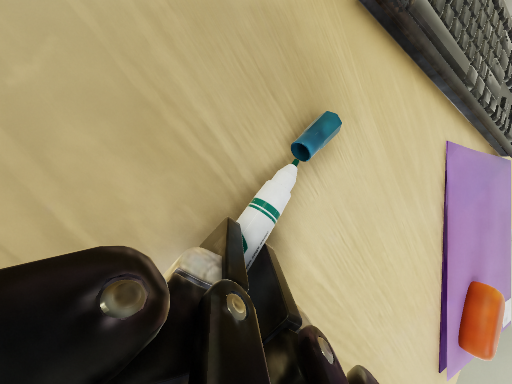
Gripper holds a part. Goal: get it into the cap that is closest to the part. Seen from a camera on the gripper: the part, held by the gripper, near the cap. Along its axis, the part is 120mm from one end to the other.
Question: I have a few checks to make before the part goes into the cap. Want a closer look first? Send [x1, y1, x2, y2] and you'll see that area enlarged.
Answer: [240, 120, 340, 220]
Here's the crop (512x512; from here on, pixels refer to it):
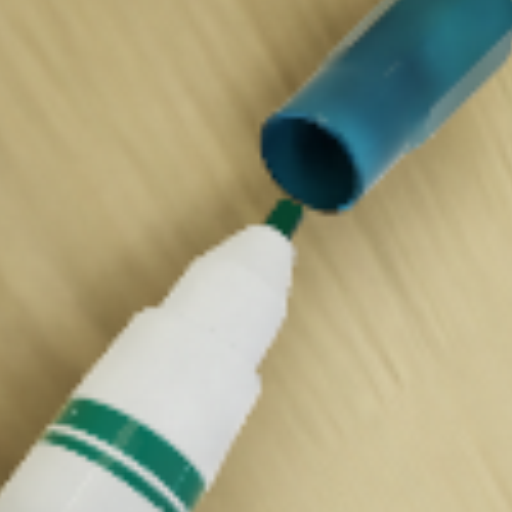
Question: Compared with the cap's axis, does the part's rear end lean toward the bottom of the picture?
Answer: yes
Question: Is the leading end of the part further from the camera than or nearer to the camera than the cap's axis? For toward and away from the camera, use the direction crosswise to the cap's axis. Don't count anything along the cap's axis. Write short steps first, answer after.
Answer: Leading end at [297, 203], cap at [308, 164]
Gap along the axis ≈ 3.6 mm
Pushed straight in, it lands at [315, 184]
Its miss has a component of 9.1 px further from the camera
Scale that way ≈ 5.45 px/mm
Offset = 9.1 / 5.45 = 1.7 mm
=> further
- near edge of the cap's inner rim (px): [334, 137]
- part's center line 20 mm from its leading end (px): [214, 329]
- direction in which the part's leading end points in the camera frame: [0.55, -0.77, 0.33]
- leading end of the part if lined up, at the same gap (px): [289, 183]
